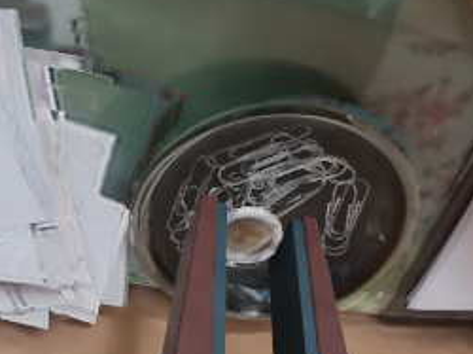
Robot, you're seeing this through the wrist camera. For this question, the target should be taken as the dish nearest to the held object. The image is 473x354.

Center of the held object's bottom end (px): [247, 234]
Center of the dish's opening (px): [278, 234]
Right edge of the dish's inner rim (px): [413, 213]
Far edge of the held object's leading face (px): [251, 258]
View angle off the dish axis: 46°
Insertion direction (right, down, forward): [-0.01, -0.51, 0.86]
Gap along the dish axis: 8.3 mm
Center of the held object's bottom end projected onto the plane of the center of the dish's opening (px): [245, 214]
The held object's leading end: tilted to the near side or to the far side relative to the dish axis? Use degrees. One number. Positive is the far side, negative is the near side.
4
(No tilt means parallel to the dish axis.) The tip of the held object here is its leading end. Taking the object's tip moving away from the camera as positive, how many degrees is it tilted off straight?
4°
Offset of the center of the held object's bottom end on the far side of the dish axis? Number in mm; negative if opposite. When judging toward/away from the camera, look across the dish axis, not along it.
-10.0
